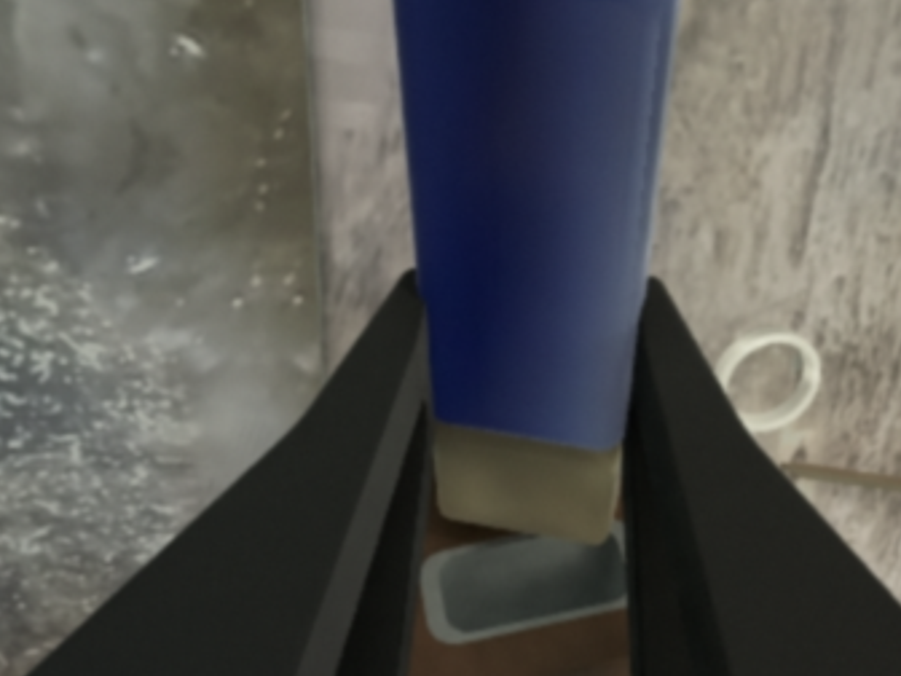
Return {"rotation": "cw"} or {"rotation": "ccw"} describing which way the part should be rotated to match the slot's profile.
{"rotation": "ccw"}

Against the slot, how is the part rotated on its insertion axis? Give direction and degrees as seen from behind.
Clockwise 25°

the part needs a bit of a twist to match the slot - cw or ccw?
ccw

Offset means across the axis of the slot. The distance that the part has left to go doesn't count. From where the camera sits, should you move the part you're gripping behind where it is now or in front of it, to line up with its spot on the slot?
In front

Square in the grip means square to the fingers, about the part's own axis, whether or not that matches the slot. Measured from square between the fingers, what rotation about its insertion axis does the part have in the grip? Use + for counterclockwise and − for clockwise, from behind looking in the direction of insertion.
-10°

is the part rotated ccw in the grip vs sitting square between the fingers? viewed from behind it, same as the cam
no

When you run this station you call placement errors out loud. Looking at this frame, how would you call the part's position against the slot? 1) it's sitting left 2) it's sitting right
1
